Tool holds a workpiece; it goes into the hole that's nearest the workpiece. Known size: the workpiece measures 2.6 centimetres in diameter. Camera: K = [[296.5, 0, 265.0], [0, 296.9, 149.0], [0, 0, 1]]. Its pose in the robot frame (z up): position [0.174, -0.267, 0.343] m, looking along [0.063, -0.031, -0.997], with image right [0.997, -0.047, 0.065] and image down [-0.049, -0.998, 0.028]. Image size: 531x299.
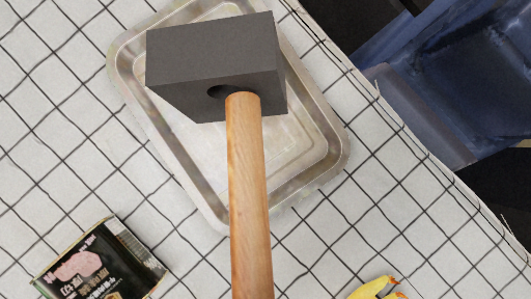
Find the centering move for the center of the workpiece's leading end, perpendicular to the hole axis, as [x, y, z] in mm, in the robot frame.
[-12.8, 0.0, 0.1]

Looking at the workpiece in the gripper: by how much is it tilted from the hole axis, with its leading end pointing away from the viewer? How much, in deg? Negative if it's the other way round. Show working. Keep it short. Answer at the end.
If it were straight, the workpiece would be seen about 68° from end-on
It's seen about 60° from end-on
Its back end leans 68 - 60 = 8° toward the viewer, so its leading end points away from the viewer
=> 8

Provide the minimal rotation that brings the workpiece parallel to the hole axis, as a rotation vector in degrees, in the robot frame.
[9, 0, 0]

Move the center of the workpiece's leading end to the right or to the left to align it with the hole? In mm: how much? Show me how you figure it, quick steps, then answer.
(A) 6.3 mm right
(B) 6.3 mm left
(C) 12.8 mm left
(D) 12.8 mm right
Leading end at (242, 100), hole at (225, 92)
Gap along the axis ≈ 6.6 mm
Pushed straight in, it lands at (242, 91)
Its miss has a component of 17.1 px to the right
Scale that way ≈ 1.34 px/mm
Offset = 17.1 / 1.34 = 12.8 mm
=> C

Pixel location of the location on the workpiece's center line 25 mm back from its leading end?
(244, 130)

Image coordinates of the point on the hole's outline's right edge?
(243, 91)

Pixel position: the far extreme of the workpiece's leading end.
(242, 108)

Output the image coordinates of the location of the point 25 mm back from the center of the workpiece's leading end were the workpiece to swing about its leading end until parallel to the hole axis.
(244, 132)

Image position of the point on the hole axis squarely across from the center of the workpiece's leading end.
(225, 100)
